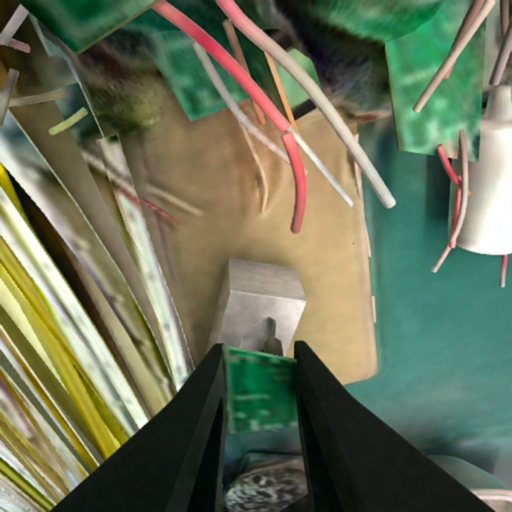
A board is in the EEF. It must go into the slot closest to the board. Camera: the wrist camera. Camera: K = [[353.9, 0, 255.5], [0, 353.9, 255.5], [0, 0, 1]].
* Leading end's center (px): x=259, y=368
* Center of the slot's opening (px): x=255, y=348
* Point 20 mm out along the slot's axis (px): x=260, y=394
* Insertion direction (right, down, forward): [-0.09, -0.51, 0.85]
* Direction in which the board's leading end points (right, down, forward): [-0.08, -0.50, 0.86]
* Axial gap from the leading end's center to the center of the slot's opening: 13.8 mm
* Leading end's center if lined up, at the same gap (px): x=258, y=378
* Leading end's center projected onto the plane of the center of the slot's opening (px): x=255, y=338
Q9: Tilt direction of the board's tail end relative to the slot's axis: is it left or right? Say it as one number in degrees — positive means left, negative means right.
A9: 0
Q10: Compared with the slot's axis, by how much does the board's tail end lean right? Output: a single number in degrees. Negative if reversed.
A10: 0
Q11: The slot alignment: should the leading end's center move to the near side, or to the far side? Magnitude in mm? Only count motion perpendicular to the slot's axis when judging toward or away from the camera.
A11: 5.2 mm to the far side
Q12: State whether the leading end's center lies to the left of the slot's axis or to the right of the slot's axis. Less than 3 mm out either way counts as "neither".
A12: neither
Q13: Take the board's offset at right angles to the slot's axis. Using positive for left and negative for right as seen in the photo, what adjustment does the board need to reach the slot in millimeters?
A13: +0.7 mm
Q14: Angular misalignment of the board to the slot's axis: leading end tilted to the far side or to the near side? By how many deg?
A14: 1° to the far side
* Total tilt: 1°
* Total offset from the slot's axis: 5.3 mm
